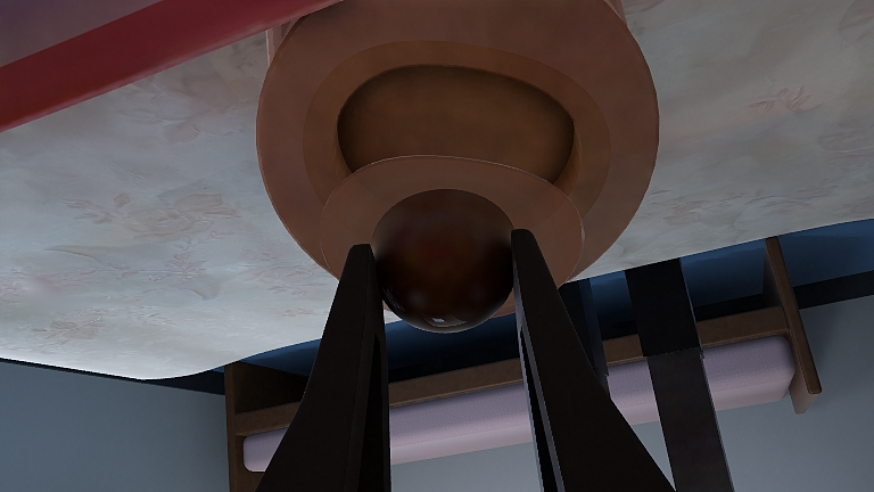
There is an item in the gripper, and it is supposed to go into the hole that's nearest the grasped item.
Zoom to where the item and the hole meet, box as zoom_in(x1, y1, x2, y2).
zoom_in(300, 0, 720, 420)
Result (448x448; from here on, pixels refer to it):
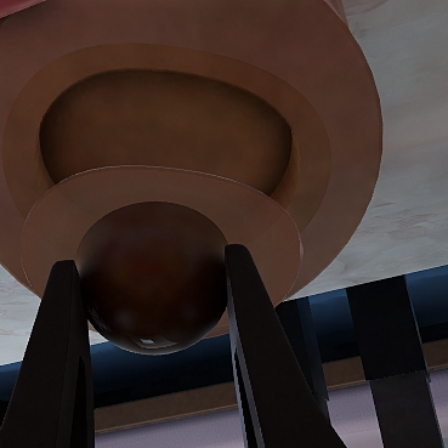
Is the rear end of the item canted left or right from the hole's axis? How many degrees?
right, 1 degree
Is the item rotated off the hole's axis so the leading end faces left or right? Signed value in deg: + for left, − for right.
1
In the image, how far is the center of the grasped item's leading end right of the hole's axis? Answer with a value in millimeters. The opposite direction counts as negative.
-1.9
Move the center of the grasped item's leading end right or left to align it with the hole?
right
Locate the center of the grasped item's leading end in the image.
x=162, y=254
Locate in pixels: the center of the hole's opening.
x=167, y=166
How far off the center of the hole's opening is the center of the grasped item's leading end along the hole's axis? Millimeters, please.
22.2 mm
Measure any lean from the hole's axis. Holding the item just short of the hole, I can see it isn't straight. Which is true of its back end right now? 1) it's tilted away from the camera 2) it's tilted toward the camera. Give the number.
1
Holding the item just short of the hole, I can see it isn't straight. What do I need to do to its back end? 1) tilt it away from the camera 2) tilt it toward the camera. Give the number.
2
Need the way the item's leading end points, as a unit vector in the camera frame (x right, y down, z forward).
[-0.02, -0.63, 0.78]
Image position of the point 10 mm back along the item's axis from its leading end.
x=164, y=292
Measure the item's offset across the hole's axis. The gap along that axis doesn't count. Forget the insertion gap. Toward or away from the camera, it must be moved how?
Toward the camera
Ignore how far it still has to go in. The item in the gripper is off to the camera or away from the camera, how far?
Away from the camera, 6.1 mm.
